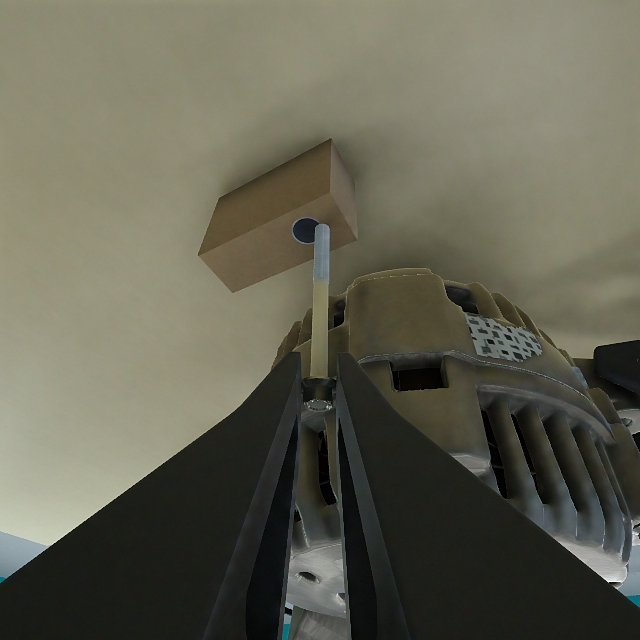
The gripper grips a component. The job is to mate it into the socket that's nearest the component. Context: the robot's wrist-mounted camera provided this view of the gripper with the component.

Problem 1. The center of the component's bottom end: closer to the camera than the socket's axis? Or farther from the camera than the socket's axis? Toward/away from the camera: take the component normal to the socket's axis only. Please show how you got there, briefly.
Leading end at (322, 228), socket at (307, 230)
Gap along the axis ≈ 1.4 mm
Pushed straight in, it lands at (322, 225)
Its miss has a component of 6.3 px closer to the camera
Scale that way ≈ 2.56 px/mm
Offset = 6.3 / 2.56 = 2.5 mm
Answer: Closer
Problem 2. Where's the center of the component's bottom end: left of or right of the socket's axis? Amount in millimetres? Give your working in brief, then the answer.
Leading end at (322, 228), socket at (307, 230)
Gap along the axis ≈ 1.4 mm
Pushed straight in, it lands at (322, 225)
Its miss has a component of 14.6 px right
Scale that way ≈ 3.0 px/mm
Offset = 14.6 / 3.0 = 4.9 mm
Answer: Right, 4.9 mm
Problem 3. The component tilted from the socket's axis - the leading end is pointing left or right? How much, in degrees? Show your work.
Leading end at (322, 228)
50 mm back along its center line: (319, 356)
If it were straight, that would be at (317, 342)
The difference has a component of 3.5 px right
At about 3.96 px/mm, that's 3.5 / 3.96 = 0.9 mm
Its tail end leans asin(0.9 / 50) = 1° that way, so its leading end points left
Answer: Left, 1 deg
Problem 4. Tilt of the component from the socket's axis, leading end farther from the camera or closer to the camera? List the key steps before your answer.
Leading end at (322, 228)
50 mm back along its center line: (319, 356)
If it were straight, that would be at (317, 342)
The difference has a component of 15.7 px farther from the camera
At about 2.58 px/mm, that's 15.7 / 2.58 = 6.1 mm
Its tail end leans asin(6.1 / 50) = 7° that way, so its leading end points closer to the camera
Answer: Closer
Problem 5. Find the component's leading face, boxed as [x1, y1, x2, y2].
[315, 222, 329, 233]
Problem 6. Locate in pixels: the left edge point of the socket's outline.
(292, 229)
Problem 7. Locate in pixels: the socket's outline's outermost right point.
(322, 231)
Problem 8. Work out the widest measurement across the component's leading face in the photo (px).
15 px
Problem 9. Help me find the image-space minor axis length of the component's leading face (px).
11 px
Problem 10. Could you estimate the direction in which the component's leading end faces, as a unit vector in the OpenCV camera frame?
[0.02, -0.79, 0.61]
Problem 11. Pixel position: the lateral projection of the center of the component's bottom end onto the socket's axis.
(307, 233)
